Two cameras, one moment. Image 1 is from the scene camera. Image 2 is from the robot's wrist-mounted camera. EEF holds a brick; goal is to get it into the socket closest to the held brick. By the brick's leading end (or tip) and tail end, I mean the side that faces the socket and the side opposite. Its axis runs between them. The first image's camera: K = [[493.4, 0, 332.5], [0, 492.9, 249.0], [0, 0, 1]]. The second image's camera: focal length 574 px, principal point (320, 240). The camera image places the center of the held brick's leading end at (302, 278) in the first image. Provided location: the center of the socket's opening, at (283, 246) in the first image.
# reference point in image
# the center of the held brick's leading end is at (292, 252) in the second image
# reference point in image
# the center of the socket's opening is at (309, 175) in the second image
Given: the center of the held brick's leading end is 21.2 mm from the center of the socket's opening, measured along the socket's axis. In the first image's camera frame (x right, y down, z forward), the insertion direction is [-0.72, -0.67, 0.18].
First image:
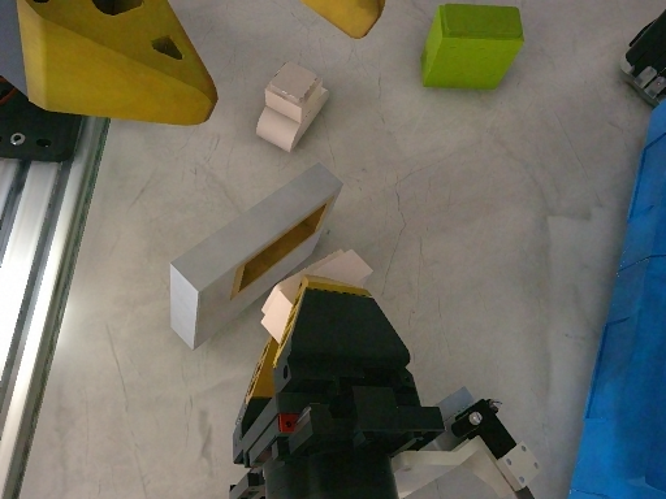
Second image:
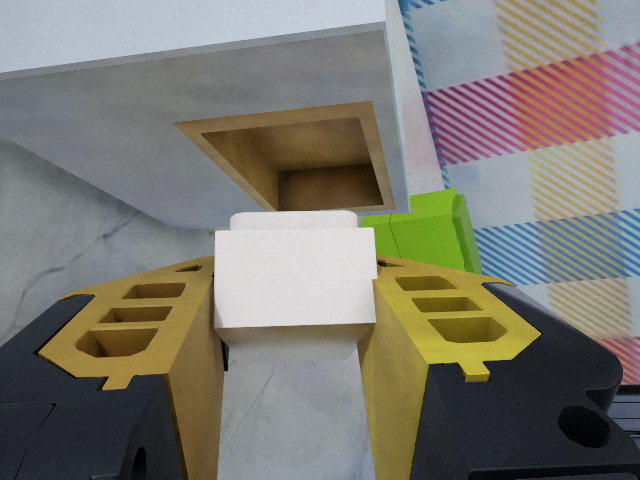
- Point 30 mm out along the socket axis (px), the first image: (319, 281)
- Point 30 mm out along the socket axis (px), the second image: (312, 287)
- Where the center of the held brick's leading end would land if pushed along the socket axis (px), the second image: (291, 172)

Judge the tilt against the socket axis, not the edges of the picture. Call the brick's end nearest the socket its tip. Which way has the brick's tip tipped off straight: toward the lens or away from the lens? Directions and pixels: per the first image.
Away from the lens, by 4°.

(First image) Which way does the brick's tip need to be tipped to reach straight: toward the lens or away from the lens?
Toward the lens, by 4°.

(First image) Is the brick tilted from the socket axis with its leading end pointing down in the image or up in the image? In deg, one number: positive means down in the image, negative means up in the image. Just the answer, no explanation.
-3
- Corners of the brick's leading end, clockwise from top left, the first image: (275, 284), (342, 247), (325, 272), (259, 311)
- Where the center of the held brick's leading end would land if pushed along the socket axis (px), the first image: (277, 253)
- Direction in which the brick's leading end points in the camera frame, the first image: [-0.67, -0.70, 0.25]
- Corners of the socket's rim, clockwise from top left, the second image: (199, 133), (358, 116), (384, 204), (278, 213)

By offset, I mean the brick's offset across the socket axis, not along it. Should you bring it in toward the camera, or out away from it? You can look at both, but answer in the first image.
In toward the camera

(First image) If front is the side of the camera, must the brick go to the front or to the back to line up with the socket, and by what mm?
To the front, 1.7 mm.

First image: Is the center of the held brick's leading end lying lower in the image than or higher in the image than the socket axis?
Lower

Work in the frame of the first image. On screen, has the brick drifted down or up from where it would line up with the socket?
Down
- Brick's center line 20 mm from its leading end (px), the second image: (294, 330)

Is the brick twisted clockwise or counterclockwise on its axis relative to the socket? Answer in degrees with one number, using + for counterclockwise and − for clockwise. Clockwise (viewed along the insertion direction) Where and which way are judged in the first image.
-14

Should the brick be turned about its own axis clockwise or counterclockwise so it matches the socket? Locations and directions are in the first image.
Counterclockwise
